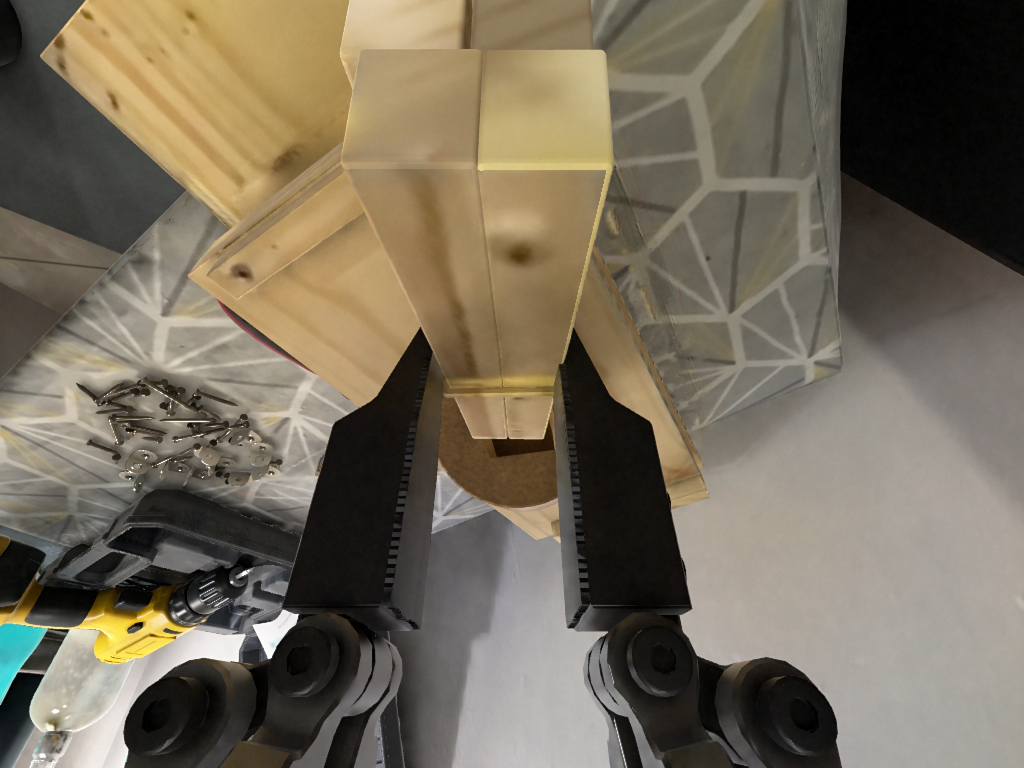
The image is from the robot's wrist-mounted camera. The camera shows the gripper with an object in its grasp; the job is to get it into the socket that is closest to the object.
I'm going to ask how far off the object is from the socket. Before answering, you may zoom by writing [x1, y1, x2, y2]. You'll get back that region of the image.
[320, 190, 640, 510]
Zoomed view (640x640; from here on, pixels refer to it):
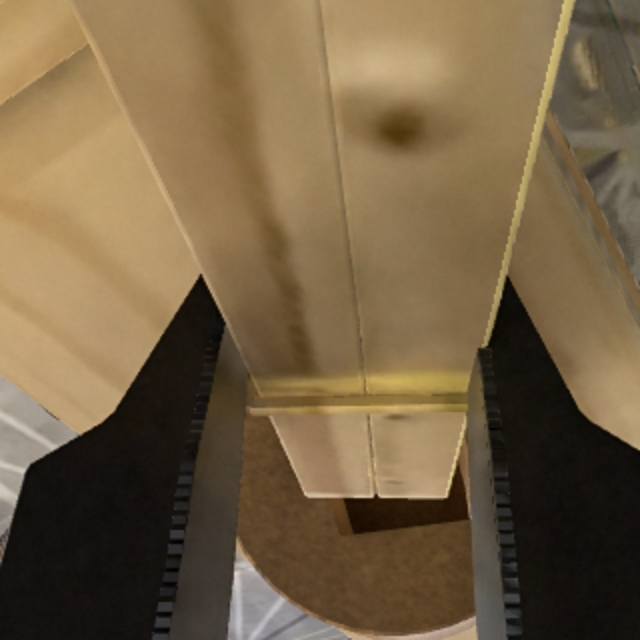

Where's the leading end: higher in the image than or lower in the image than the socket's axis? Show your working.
Leading end at [370, 422], socket at [392, 453]
Gap along the axis ≈ 15.6 mm
Pushed straight in, it lands at [378, 445]
Its miss has a component of 9.0 px up in the image
Scale that way ≈ 5.29 px/mm
Offset = 9.0 / 5.29 = 1.7 mm
Answer: Higher

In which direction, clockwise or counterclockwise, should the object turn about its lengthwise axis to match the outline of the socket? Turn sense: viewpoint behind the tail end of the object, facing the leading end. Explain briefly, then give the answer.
Across its leading end, its midline runs from [294, 421] to [447, 423]
Matched to the socket, that would run from [294, 431] to [446, 413]
So it's rolled about 7° clockwise
Answer: Counterclockwise

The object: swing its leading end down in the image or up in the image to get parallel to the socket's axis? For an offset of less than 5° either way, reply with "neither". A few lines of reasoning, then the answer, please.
Leading end at [370, 422]
50 mm back along its center line: [358, 300]
If it were straight, that would be at [330, 305]
The difference has a component of 4.8 px up in the image
At about 8.13 px/mm, that's 4.8 / 8.13 = 0.6 mm
Its tail end leans asin(0.6 / 50) = 1° that way, so its leading end points down in the image
Answer: neither

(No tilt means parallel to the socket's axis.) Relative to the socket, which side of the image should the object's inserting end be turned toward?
Right

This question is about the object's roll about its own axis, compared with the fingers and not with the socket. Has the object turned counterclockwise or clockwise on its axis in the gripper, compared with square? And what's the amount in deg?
1° clockwise
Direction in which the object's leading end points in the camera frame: [0.01, 0.32, 0.95]
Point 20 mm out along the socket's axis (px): [383, 425]
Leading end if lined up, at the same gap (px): [385, 432]
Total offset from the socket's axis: 3.1 mm
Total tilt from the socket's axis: 4°
